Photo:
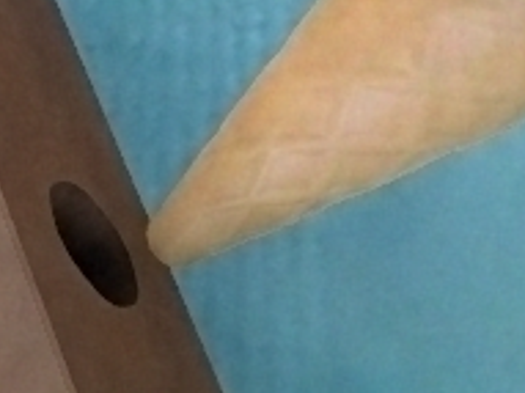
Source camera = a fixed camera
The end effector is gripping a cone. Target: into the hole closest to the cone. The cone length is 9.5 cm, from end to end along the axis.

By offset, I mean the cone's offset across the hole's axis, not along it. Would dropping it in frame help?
No
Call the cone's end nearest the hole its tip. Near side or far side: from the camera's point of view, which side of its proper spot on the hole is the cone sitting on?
Far side
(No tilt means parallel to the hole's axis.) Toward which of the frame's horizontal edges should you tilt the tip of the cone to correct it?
Toward the top edge
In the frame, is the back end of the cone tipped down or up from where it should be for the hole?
up
